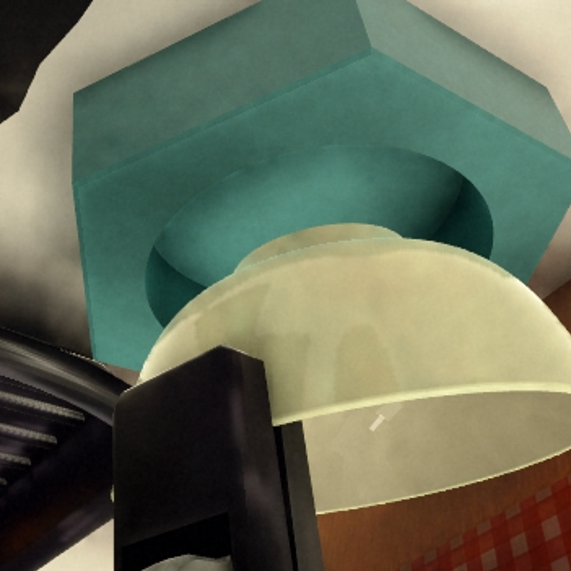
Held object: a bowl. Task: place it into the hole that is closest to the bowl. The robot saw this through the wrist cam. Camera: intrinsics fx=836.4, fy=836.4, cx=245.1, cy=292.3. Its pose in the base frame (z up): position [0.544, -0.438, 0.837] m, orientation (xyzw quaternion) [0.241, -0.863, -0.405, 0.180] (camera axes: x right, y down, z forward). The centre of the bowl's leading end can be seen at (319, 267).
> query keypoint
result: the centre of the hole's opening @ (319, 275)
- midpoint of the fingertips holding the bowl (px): (204, 384)
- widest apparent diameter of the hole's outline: 353 px
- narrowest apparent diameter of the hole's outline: 218 px
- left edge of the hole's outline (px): (152, 312)
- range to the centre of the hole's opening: 18.2 cm
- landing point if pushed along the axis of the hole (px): (306, 205)
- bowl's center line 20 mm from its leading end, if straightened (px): (339, 357)
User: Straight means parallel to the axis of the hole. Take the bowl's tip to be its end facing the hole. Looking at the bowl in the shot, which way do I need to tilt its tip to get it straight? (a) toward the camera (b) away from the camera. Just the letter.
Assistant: b
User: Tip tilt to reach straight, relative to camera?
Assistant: 14° away from the camera.
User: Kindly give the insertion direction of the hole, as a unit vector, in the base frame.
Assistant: [0.00, 0.00, -1.00]
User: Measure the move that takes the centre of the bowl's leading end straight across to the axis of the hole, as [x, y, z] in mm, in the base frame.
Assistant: [-16.2, 16.1, 0.0]
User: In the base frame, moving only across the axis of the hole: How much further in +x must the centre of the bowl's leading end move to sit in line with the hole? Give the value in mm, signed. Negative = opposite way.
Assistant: -16
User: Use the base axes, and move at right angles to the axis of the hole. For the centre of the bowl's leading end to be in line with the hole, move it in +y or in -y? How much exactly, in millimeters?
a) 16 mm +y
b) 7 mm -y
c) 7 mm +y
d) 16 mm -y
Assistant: a
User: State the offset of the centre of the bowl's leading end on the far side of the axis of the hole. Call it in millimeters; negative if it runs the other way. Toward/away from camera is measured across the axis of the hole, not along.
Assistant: -23
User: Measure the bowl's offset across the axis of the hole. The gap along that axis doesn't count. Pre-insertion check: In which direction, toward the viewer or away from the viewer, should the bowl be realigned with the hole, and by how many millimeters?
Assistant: Away from the viewer, 23 mm
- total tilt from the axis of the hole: 14 deg
